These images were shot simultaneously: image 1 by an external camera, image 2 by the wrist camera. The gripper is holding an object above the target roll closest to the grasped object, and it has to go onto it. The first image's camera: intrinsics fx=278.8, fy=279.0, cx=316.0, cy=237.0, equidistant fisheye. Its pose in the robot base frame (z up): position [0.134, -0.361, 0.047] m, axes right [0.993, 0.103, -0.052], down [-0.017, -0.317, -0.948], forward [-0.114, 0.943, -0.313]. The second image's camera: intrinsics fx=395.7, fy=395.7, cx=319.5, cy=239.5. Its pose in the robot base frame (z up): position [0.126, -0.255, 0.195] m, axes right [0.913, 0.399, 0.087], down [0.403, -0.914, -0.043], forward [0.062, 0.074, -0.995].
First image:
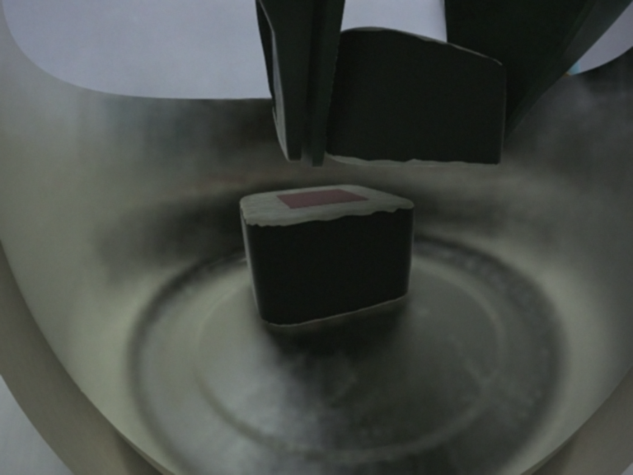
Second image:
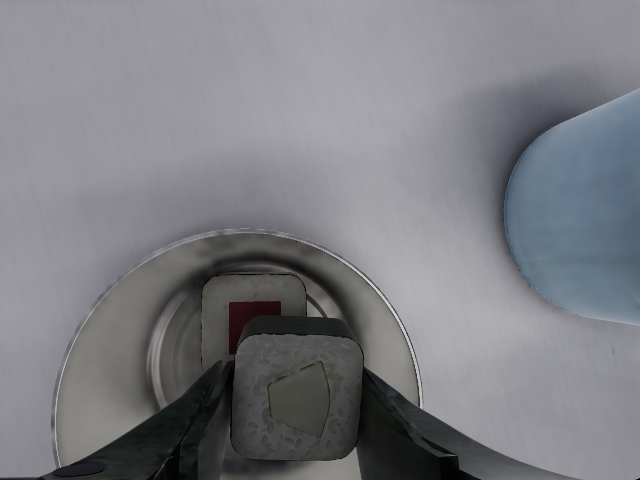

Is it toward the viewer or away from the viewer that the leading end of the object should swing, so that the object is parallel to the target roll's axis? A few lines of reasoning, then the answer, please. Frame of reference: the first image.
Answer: Leading end at (395, 152)
20 mm back along its center line: (397, 72)
If it were straight, that would be at (392, 73)
The difference has a component of 2.2 px toward the viewer
At about 1.17 px/mm, that's 2.2 / 1.17 = 1.9 mm
Its rear end leans asin(1.9 / 20) = 5° that way, so its leading end points away from the viewer
So: toward
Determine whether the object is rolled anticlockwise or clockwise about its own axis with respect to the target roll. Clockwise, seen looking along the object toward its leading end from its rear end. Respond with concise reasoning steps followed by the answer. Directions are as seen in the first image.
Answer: Across its leading end, its midline runs from (313, 153) to (457, 155)
Matched to the target roll, that would run from (315, 154) to (453, 154)
So it's rolled about 4° clockwise
So: clockwise
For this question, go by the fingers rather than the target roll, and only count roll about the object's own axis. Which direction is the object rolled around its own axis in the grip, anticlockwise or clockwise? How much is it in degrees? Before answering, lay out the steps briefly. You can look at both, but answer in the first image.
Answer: Across its leading end, its midline runs from (313, 153) to (457, 155)
Square in the fingers, that would run from (313, 153) to (457, 155)
So it's rolled about 0°
So: 0°
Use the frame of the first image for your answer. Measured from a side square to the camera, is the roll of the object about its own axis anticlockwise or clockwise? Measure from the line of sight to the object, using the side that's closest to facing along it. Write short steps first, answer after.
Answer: Across its leading end, its midline runs from (313, 153) to (457, 155)
Square to the camera, that would run from (314, 148) to (476, 161)
So it's rolled about 31° anticlockwise
So: anticlockwise
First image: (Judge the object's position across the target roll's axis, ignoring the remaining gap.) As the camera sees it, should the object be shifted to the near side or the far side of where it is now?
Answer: the far side
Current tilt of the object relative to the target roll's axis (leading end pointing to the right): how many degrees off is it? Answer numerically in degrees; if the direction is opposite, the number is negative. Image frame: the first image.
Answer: -3
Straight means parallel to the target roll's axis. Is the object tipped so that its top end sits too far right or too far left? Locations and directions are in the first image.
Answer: right
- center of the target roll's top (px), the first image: (317, 196)
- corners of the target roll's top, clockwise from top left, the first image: (236, 195), (353, 182), (428, 203), (245, 226)
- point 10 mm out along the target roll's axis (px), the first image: (315, 160)
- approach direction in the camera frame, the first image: [0.05, 0.95, 0.31]
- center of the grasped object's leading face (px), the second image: (295, 369)
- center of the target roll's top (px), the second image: (253, 327)
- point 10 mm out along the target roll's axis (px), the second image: (251, 331)
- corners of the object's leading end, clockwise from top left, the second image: (242, 312), (353, 317), (346, 424), (236, 422)
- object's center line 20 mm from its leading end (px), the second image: (297, 394)
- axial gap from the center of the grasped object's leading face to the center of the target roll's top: 11.8 mm
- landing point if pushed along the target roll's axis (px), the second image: (294, 361)
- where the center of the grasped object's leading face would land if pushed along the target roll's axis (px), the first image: (395, 199)
